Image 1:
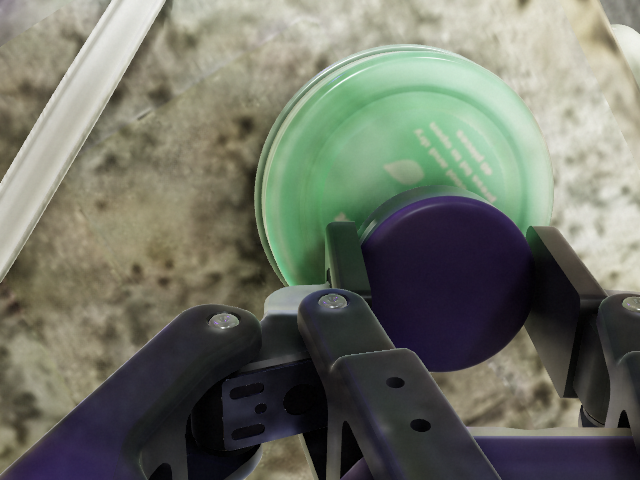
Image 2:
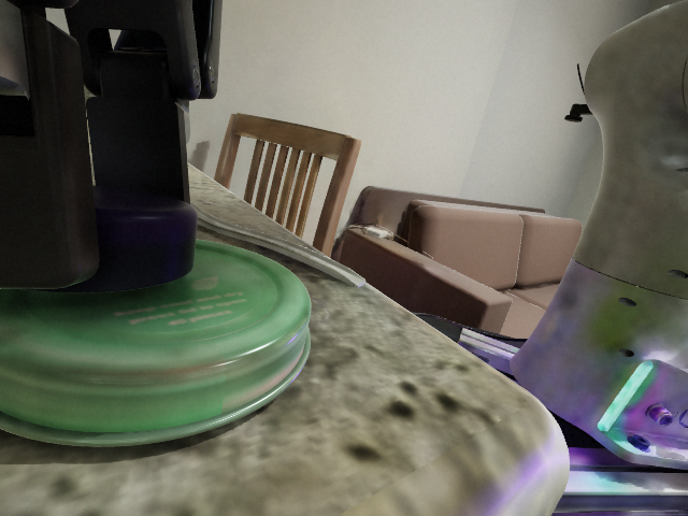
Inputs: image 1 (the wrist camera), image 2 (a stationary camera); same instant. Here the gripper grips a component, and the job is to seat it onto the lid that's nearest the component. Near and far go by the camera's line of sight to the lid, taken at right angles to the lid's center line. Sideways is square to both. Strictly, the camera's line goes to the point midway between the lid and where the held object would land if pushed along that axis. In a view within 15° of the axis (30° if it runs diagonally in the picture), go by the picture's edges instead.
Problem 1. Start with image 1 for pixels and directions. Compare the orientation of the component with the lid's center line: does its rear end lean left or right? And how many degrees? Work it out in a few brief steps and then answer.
Leading end at [432, 269]
10 mm back along its center line: [441, 282]
If it were straight, that would be at [446, 281]
The difference has a component of 4.4 px left
At about 4.39 px/mm, that's 4.4 / 4.39 = 1.0 mm
Its rear end leans asin(1.0 / 10) = 6° that way, so its leading end points right
So: left, 6°

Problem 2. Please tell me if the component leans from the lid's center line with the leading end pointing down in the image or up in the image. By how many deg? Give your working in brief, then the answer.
Leading end at [432, 269]
10 mm back along its center line: [441, 282]
If it were straight, that would be at [446, 281]
The difference has a component of 1.0 px down in the image
At about 4.38 px/mm, that's 1.0 / 4.38 = 0.2 mm
Its rear end leans asin(0.2 / 10) = 1° that way, so its leading end points up in the image
So: up, 1°

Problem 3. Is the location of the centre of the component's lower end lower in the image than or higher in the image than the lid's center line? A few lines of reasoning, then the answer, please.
Leading end at [432, 269], lid at [415, 205]
Gap along the axis ≈ 3.3 mm
Pushed straight on, it lands at [428, 265]
Its miss has a component of 60.0 px down in the image
Scale that way ≈ 4.17 px/mm
Offset = 60.0 / 4.17 = 14.4 mm
So: lower

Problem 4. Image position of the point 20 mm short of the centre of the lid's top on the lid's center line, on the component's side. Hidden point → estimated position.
[443, 224]

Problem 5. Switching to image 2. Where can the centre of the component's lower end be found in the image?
[95, 262]

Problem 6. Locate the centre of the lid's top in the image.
[168, 280]

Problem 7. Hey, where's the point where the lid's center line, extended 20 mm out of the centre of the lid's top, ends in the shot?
[173, 198]

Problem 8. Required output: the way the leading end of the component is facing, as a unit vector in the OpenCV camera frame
[-0.17, 0.96, 0.21]

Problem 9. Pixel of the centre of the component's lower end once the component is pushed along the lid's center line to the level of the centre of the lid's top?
[95, 276]
